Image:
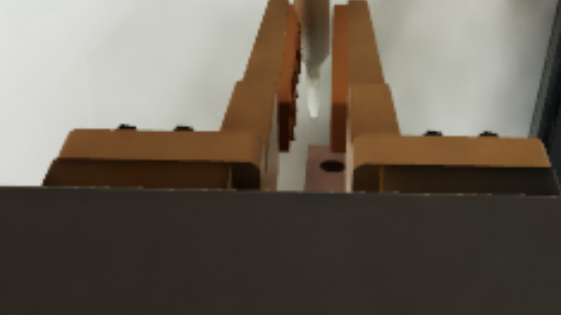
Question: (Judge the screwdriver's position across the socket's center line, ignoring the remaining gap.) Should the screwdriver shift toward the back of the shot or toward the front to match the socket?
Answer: Toward the back
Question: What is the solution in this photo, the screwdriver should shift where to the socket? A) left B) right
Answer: B
